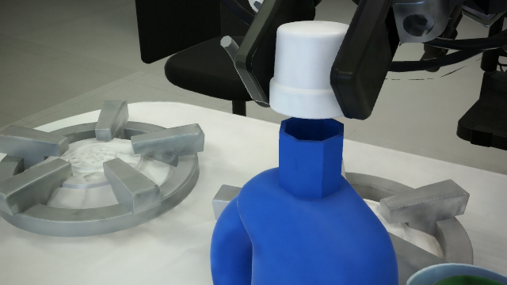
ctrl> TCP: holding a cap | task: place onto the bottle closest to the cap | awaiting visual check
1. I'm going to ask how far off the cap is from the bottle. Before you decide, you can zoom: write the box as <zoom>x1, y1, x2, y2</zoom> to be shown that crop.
<zoom>240, 0, 420, 180</zoom>
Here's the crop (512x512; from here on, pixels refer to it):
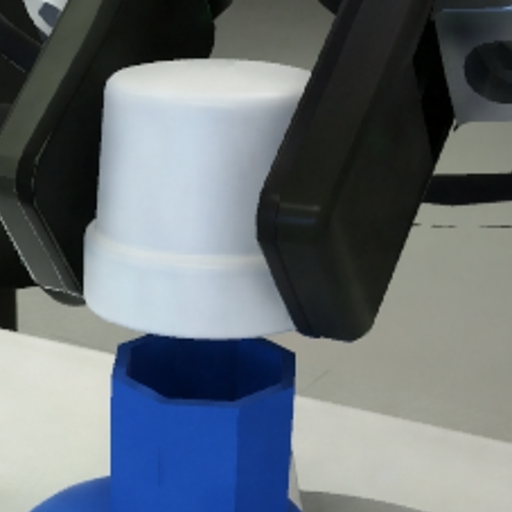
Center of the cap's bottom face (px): (207, 300)
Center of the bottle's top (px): (204, 364)
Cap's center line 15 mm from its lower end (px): (212, 156)
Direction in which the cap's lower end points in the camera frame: [0.01, 0.93, 0.36]
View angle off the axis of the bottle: 64 degrees
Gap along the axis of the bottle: 7.3 mm
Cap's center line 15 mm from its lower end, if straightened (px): (212, 160)
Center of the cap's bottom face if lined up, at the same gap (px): (206, 300)
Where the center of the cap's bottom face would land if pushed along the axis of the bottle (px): (205, 364)

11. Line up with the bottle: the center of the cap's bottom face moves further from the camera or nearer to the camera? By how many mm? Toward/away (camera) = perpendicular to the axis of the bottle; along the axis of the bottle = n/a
Nearer, 0.1 mm

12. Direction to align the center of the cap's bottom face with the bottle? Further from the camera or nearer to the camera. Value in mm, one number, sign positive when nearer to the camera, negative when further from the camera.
0.1

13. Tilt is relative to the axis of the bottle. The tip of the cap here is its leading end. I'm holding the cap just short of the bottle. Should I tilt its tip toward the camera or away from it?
Away from the camera.

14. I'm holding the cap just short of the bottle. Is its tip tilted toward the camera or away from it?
Toward the camera.
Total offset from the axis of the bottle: 0.2 mm
